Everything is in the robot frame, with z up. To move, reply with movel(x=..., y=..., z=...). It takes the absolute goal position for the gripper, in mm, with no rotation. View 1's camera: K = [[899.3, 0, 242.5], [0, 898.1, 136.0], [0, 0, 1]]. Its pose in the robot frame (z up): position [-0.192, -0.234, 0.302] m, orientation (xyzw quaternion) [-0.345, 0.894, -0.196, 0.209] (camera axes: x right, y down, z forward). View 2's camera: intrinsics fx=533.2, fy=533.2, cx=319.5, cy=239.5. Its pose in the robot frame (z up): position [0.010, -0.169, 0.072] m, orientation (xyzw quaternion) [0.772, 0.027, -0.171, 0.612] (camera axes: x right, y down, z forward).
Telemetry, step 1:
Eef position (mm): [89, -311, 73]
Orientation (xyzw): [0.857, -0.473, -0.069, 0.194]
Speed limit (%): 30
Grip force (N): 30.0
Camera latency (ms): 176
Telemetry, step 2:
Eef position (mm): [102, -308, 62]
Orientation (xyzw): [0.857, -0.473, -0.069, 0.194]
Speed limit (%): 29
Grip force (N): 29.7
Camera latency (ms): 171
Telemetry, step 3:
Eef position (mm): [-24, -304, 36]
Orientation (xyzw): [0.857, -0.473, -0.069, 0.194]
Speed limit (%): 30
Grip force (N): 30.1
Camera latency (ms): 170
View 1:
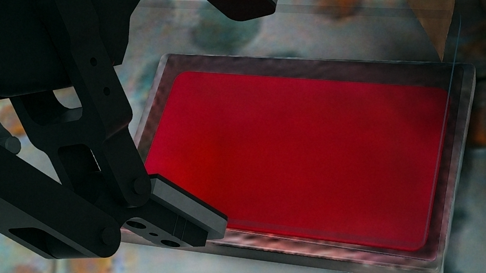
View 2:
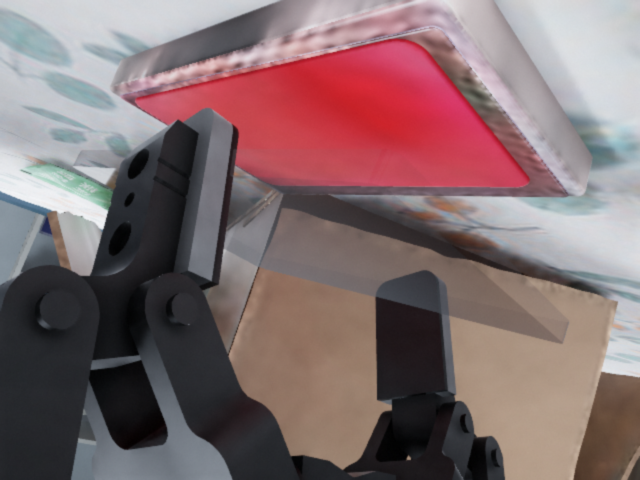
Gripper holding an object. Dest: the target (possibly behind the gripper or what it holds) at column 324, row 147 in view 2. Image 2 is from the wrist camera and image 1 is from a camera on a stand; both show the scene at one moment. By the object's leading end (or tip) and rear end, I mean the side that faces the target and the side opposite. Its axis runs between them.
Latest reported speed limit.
30%
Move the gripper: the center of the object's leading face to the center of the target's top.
movel(x=-25, y=-309, z=9)
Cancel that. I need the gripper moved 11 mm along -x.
movel(x=-35, y=-304, z=36)
